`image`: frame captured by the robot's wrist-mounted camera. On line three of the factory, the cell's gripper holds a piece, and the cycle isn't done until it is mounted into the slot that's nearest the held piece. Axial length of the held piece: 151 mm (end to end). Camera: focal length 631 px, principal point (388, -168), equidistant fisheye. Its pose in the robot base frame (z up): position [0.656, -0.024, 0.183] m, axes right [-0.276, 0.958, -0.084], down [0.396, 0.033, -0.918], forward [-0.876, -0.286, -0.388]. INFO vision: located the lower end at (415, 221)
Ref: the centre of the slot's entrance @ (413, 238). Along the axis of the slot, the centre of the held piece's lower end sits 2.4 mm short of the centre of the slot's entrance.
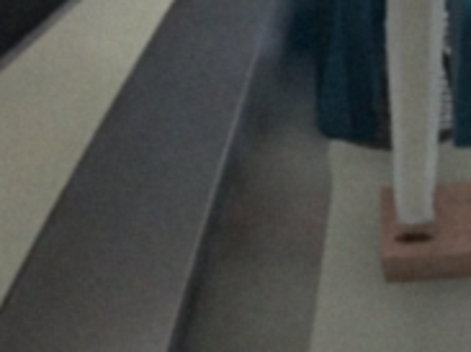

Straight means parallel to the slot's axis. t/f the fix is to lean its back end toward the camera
false
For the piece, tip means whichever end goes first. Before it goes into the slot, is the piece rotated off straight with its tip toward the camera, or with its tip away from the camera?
It's rotated with its tip away from the camera.
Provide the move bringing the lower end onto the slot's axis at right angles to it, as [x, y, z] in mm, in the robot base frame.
[4.6, 0.6, 0.0]
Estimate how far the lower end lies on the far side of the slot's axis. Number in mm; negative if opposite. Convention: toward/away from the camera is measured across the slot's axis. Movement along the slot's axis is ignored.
5
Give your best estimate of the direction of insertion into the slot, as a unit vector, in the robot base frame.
[0.00, 0.00, -1.00]
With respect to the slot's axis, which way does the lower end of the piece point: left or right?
left
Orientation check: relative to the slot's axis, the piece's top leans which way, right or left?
right
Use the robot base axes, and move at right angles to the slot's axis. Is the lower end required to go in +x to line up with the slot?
yes
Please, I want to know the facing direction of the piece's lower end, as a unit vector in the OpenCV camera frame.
[0.03, 0.84, 0.54]
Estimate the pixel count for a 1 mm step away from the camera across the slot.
2.8
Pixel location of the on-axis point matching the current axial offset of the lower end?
(413, 234)
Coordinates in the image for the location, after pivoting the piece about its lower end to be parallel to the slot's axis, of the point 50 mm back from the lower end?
(402, 112)
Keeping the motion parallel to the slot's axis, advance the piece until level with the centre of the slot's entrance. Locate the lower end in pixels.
(415, 225)
